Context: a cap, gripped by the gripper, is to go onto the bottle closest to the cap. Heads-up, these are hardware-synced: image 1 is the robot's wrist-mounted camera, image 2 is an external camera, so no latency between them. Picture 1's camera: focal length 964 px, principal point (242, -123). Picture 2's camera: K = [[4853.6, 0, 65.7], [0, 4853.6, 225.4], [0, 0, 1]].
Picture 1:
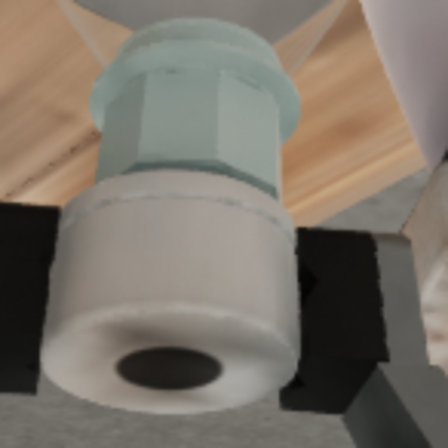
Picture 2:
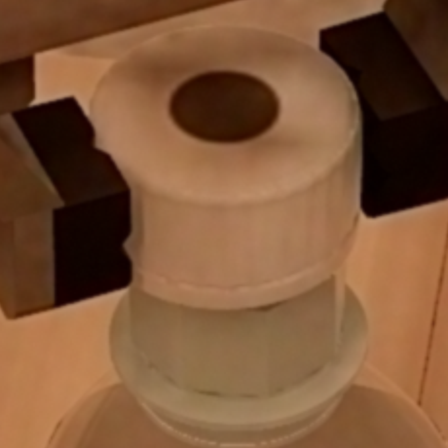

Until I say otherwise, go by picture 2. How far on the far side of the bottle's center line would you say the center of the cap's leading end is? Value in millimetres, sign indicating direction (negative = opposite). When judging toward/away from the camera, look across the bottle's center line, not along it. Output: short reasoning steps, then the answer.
Picture 2: leading end at (224, 220), bottle at (236, 236)
Picture 1: leading end at (176, 231), bottle at (189, 209)
Let g be the gap along the axis, d the offset away from picture 2's camera, and s the offset to the right in picture 2
s ≈ -1.4 mm
In picture 2 it looks 1.9 mm out along the axis: 0.74 g + 0.68 d = 1.9
In picture 1 it looks 2.9 mm out along the axis: 0.88 g - 0.42 d + 0.22 s = 2.9
Solving: g = 3.3 mm, d = -0.8 mm
Answer: -0.8

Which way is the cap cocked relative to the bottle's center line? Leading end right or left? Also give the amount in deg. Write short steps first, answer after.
Leading end at (224, 220)
10 mm back along its center line: (224, 155)
If it were straight, that would be at (223, 156)
The difference has a component of 1.4 px right
At about 8.67 px/mm, that's 1.4 / 8.67 = 0.2 mm
Its back end leans asin(0.2 / 10) = 1° that way, so its leading end points left
Answer: Left, 1°

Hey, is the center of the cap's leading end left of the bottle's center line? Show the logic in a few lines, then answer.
Leading end at (224, 220), bottle at (236, 236)
Gap along the axis ≈ 3.3 mm
Pushed straight on, it lands at (224, 240)
Its miss has a component of 11.6 px left
Scale that way ≈ 8.53 px/mm
Offset = 11.6 / 8.53 = 1.4 mm
Answer: Yes

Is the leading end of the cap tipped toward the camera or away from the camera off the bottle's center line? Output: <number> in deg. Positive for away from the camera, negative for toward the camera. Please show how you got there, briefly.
Leading end at (224, 220)
10 mm back along its center line: (224, 155)
If it were straight, that would be at (223, 156)
The difference has a component of 0.7 px away from the camera
At about 5.77 px/mm, that's 0.7 / 5.77 = 0.1 mm
Its back end leans asin(0.1 / 10) = 1° that way, so its leading end points toward the camera
Answer: -1
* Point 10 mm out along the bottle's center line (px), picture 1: (185, 282)
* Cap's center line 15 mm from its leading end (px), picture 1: (170, 348)
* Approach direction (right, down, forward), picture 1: [0.02, -0.67, 0.74]
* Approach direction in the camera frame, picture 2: [0.04, 0.74, 0.68]
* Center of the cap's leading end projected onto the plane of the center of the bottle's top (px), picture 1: (178, 209)
